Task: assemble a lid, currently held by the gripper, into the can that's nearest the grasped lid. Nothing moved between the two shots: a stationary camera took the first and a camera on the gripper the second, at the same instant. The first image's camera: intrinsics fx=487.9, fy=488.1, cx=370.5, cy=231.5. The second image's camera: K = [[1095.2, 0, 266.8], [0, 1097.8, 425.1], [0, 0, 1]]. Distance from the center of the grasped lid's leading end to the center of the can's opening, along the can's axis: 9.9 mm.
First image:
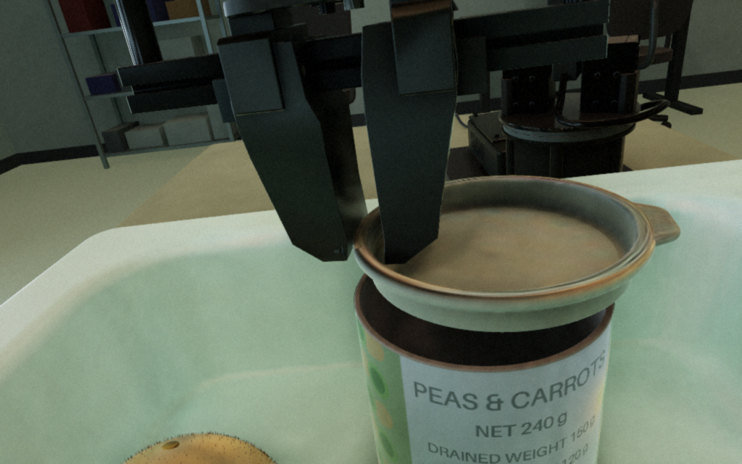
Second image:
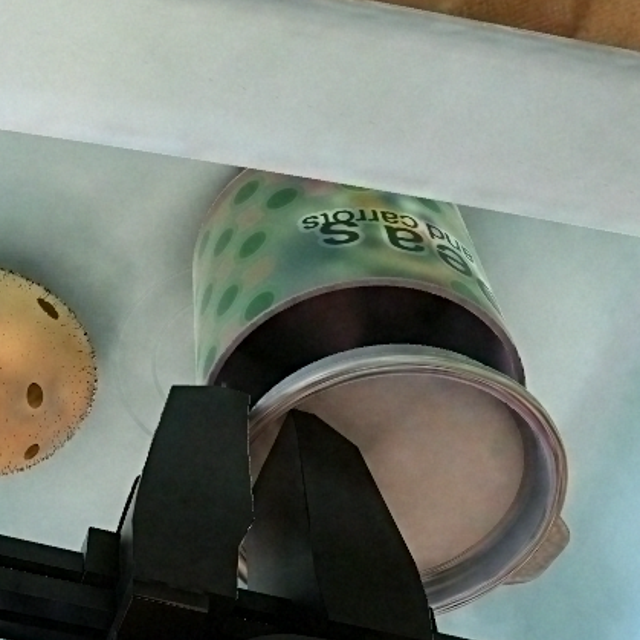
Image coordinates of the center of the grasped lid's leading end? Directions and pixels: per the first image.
(493, 257)
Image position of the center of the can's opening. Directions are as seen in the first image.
(476, 285)
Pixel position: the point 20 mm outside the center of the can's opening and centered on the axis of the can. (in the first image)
(474, 213)
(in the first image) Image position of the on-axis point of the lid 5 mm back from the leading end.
(493, 238)
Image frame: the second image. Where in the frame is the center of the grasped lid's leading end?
(381, 472)
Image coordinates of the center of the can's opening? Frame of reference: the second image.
(362, 419)
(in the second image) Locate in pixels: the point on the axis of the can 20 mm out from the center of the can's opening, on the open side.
(378, 491)
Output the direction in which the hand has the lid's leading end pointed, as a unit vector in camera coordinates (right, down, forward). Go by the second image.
[-0.06, -0.62, 0.78]
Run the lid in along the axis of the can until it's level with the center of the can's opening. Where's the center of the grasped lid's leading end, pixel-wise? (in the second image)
(374, 438)
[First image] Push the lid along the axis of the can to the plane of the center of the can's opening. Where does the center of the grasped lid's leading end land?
(494, 293)
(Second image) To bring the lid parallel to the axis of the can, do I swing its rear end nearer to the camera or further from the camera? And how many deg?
Further, 1.2°
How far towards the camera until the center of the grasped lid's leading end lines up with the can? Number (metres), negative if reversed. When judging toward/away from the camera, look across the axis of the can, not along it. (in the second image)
0.0053
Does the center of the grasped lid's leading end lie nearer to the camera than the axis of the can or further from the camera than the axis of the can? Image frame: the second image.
Further
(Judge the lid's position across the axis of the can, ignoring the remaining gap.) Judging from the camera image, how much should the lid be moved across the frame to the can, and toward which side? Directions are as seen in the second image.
1.3 mm toward the left
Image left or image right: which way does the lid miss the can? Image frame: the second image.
Image right
